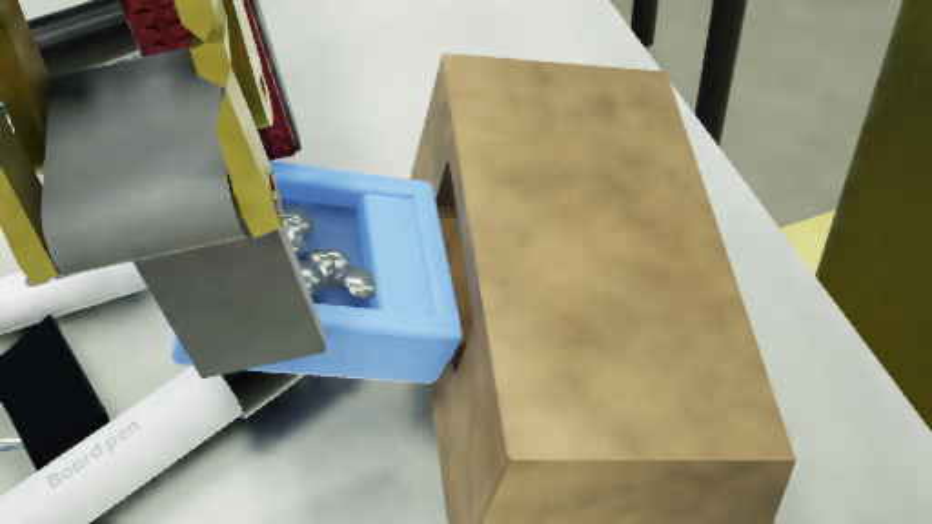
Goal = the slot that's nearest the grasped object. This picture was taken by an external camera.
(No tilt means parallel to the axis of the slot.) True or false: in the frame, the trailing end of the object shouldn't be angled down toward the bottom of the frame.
False
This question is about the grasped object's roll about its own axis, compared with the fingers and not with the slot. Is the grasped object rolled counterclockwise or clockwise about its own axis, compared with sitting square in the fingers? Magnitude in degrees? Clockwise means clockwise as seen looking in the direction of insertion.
0.9° clockwise
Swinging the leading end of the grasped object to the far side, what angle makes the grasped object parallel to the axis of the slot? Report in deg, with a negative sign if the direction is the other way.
-7.5
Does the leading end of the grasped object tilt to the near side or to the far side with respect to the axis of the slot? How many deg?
7.5° to the far side
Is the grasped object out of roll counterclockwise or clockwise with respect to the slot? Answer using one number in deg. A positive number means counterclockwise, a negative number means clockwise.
1.4
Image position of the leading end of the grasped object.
[435, 280]
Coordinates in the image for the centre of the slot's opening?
[451, 264]
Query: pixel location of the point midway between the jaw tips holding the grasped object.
[251, 241]
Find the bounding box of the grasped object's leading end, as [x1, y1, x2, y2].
[409, 180, 466, 388]
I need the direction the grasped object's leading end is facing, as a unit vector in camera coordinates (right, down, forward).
[0.93, 0.10, 0.36]
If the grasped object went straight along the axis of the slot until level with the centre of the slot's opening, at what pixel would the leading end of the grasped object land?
[448, 281]
